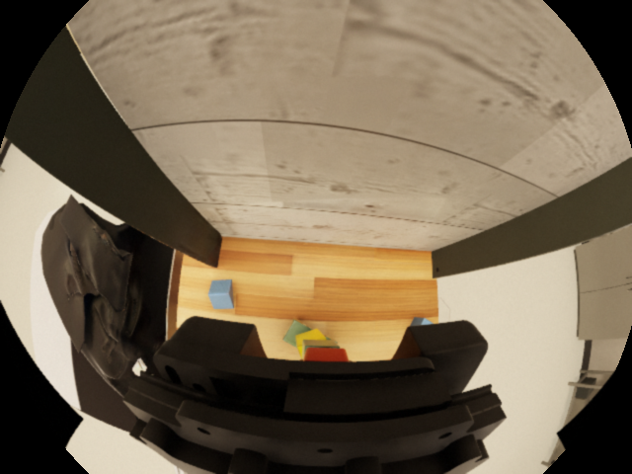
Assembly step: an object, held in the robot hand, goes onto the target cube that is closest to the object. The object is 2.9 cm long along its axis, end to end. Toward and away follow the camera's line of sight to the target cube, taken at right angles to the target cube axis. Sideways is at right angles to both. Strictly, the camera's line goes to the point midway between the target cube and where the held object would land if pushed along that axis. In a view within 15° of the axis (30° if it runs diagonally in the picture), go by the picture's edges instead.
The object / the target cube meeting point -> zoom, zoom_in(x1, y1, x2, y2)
zoom_in(280, 320, 380, 420)
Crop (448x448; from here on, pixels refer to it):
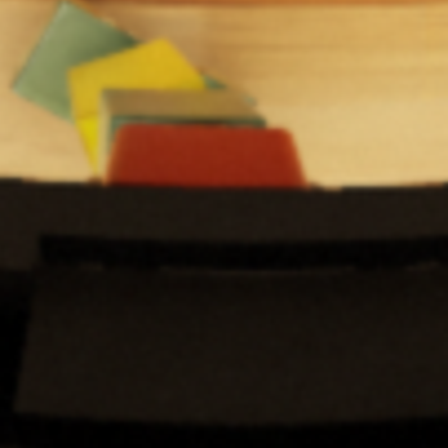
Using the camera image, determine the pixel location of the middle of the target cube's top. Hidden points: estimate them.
[186, 192]
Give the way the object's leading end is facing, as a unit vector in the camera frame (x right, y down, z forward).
[0.04, 0.18, 0.98]
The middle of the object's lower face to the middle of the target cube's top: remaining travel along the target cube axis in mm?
Hard to tell at this size: about 3 to 24 mm. A closer look would help.
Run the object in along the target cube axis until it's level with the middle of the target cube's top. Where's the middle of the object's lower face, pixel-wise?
[186, 176]
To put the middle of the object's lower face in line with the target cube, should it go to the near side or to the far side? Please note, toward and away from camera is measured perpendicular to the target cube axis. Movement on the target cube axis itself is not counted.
Far side
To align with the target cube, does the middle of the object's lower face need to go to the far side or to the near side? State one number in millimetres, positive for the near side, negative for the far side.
-3
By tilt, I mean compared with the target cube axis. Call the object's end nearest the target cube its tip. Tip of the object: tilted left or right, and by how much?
Right by 10°
